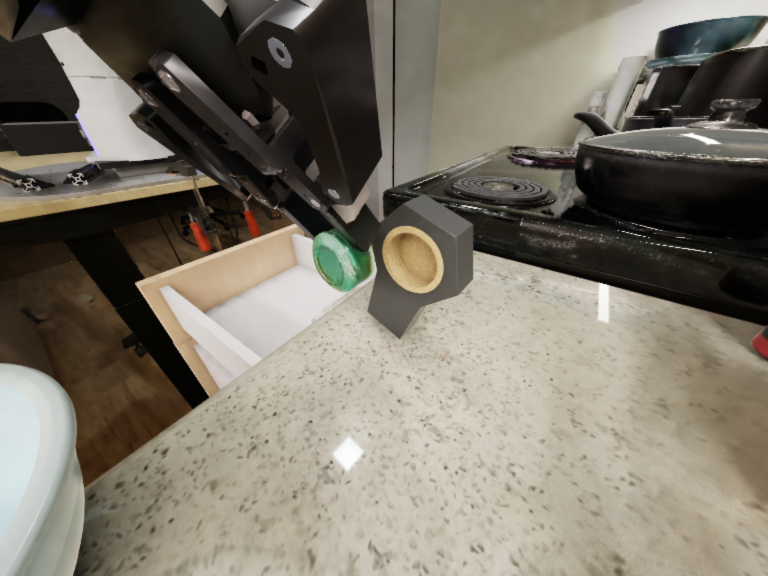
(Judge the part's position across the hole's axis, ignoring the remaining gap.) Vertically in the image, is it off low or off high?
High

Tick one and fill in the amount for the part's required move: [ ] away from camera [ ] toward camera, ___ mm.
Toward camera, 16.5 mm
